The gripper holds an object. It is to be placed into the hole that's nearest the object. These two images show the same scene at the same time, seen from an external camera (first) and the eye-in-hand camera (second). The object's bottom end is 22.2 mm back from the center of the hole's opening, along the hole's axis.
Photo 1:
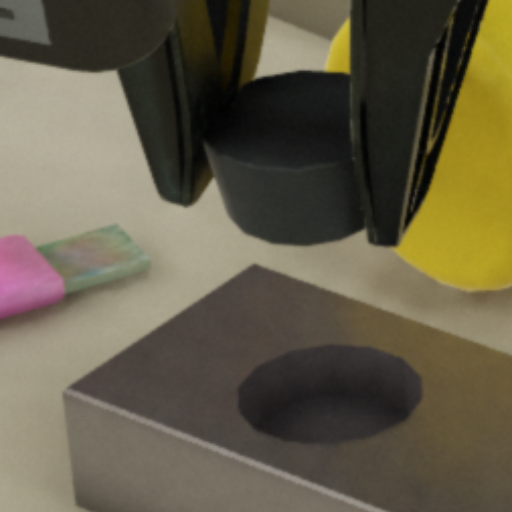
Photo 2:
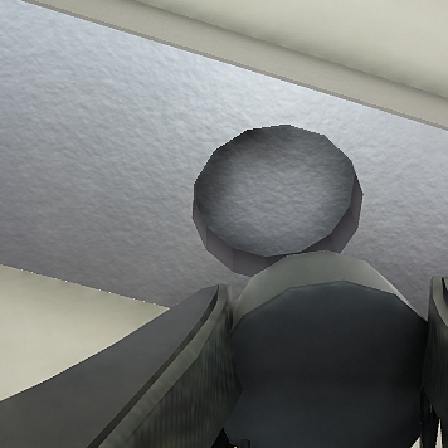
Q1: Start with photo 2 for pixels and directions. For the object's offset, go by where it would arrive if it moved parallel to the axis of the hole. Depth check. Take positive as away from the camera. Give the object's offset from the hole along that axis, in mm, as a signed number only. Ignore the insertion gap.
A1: +4
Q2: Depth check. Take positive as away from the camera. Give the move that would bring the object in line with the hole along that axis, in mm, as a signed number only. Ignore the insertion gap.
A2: -4
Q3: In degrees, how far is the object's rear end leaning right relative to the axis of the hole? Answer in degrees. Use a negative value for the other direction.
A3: 0
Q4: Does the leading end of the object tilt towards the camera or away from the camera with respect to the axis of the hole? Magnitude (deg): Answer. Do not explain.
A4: away, 1°
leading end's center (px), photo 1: (308, 208)
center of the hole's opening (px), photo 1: (329, 393)
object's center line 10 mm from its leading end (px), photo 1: (301, 132)
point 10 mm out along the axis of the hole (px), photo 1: (323, 320)
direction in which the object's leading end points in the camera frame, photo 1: [0.06, 0.82, 0.57]
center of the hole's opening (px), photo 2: (277, 205)
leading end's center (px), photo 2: (315, 324)
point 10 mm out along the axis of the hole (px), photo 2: (283, 240)
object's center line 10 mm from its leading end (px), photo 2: (326, 376)
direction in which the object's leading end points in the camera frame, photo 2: [-0.04, -0.38, 0.92]
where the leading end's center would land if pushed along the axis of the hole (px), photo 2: (296, 234)
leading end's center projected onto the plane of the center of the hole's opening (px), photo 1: (321, 372)
